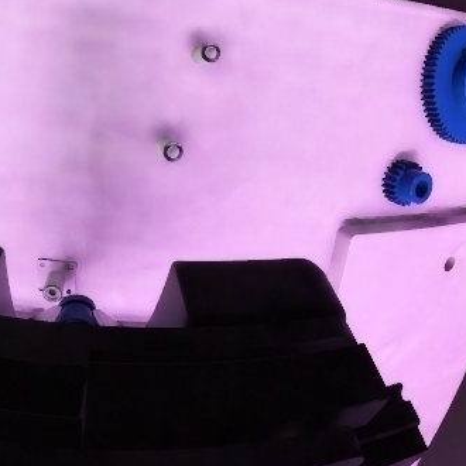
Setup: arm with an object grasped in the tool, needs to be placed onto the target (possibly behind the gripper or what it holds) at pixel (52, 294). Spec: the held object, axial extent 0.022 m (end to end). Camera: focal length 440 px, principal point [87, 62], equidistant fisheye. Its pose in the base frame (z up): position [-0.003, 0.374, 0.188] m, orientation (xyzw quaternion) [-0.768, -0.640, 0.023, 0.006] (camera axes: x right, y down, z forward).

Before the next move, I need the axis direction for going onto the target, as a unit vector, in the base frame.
[0.00, 0.00, -1.00]
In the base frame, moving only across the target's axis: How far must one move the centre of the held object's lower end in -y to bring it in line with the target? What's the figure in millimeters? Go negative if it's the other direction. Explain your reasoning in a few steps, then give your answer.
Move right ≈ -10.3 mm, along [0.33, 0.94, 0.00]
Move away from the camera ≈ 4.6 mm, along [0.94, -0.33, 0.00]
y: -10.3 × 0.94 + 4.6 × -0.33 = -11.2 mm
Final answer: 11.2
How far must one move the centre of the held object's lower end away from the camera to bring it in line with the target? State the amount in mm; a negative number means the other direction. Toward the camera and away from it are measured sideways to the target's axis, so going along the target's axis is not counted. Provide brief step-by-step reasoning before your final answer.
Leading end at [77, 308], target at [52, 294]
Gap along the axis ≈ 16.5 mm
Pushed straight on, it lands at [79, 288]
Its miss has a component of 9.5 px toward the camera
Scale that way ≈ 2.08 px/mm
Offset = 9.5 / 2.08 = 4.6 mm
Final answer: 4.6
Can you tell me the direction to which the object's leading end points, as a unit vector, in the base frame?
[-0.13, 0.02, -0.99]
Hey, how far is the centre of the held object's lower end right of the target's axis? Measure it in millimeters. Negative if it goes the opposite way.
10.3
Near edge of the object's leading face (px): [79, 293]
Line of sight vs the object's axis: 38°
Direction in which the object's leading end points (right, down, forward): [0.02, -0.10, 1.00]
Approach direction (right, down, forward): [0.03, 0.04, 1.00]
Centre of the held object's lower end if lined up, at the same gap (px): [47, 313]
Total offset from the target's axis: 11.3 mm
